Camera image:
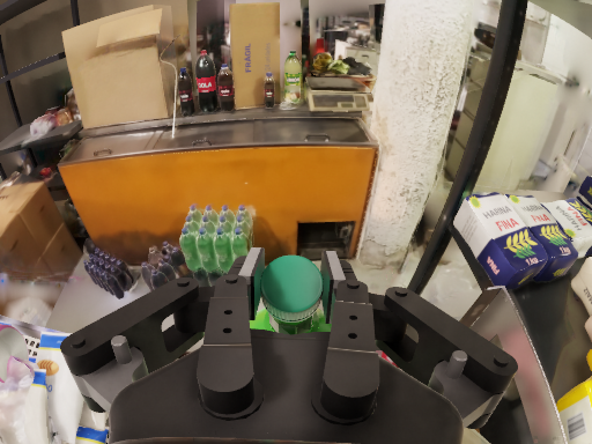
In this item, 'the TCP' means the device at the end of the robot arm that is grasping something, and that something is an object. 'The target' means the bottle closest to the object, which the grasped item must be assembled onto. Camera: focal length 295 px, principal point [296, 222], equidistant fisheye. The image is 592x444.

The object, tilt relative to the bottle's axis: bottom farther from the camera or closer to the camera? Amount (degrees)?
Farther, 16°
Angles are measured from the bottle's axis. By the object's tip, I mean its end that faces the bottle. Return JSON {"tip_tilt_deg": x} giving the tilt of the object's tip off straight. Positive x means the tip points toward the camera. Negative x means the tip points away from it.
{"tip_tilt_deg": -16}
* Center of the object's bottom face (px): [291, 293]
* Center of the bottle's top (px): [291, 307]
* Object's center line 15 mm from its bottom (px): [291, 283]
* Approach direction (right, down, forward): [-0.02, 0.76, 0.65]
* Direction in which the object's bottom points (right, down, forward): [-0.03, 0.56, 0.83]
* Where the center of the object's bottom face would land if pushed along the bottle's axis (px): [291, 307]
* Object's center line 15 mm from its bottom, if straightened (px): [291, 275]
